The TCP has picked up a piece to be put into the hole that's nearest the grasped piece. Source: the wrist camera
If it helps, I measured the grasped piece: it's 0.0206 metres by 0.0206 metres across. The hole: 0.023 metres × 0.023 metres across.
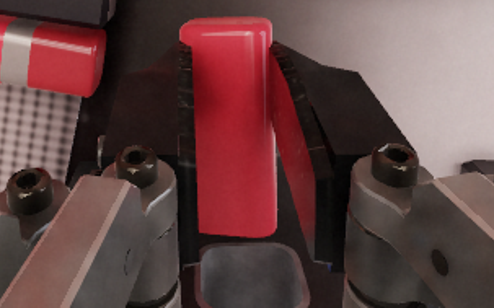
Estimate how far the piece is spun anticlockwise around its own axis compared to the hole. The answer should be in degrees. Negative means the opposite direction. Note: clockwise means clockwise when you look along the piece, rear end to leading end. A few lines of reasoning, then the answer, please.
Across its leading end, its midline runs from (189, 211) to (277, 217)
Matched to the hole, that would run from (189, 214) to (276, 214)
So it's rolled about 9° clockwise
Final answer: -9
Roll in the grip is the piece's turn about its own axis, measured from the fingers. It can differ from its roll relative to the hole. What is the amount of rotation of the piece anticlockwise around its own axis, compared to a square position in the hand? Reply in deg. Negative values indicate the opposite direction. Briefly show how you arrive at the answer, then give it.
Across its leading end, its midline runs from (189, 211) to (277, 217)
Square in the fingers, that would run from (189, 214) to (276, 213)
So it's rolled about 10° clockwise
Final answer: -10
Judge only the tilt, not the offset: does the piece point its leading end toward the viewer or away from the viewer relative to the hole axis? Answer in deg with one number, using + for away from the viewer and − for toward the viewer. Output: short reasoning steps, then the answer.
If it were straight, the piece would be seen about 59° from end-on
It's seen about 65° from end-on
Its rear end leans 65 - 59 = 6° away from the viewer, so its leading end points toward the viewer
Final answer: -6
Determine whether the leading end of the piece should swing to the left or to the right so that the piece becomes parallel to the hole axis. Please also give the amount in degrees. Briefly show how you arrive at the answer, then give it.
Leading end at (232, 214)
30 mm back along its center line: (228, 88)
If it were straight, that would be at (227, 91)
The difference has a component of 1.6 px to the right
At about 4.33 px/mm, that's 1.6 / 4.33 = 0.4 mm
Its rear end leans asin(0.4 / 30) = 1° that way, so its leading end points to the left
Final answer: right, 1°
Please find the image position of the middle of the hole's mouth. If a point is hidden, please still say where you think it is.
(249, 275)
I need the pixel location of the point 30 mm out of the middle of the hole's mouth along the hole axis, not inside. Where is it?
(244, 156)
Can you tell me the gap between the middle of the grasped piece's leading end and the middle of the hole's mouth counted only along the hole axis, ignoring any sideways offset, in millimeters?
15.6 mm
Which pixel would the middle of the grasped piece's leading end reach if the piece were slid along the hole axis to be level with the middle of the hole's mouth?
(235, 274)
